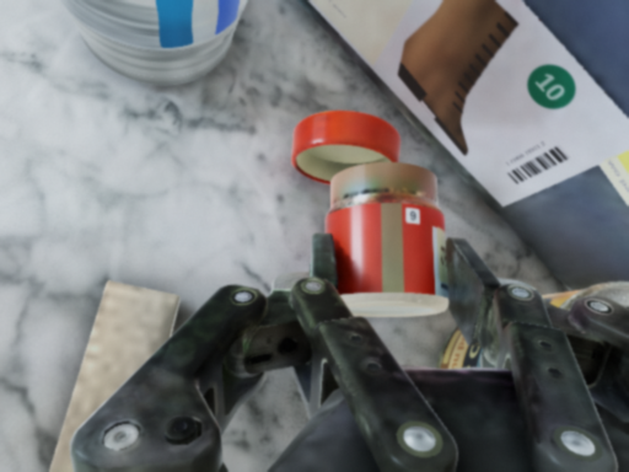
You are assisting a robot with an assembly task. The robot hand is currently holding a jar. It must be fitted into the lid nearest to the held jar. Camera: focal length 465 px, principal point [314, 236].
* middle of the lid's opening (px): [344, 167]
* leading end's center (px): [382, 183]
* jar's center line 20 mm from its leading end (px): [383, 233]
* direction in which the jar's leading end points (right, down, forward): [0.02, -0.97, 0.25]
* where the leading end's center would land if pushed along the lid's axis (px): [384, 163]

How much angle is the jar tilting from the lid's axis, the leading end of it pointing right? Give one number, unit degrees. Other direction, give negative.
-4

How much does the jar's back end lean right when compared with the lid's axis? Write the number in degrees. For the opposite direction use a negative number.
4

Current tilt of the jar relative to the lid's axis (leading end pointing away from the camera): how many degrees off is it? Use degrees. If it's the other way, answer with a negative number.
-1

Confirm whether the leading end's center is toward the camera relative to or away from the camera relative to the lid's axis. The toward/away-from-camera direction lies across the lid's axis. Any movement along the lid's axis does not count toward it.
toward

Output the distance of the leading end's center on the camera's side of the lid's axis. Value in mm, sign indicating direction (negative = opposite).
6.1
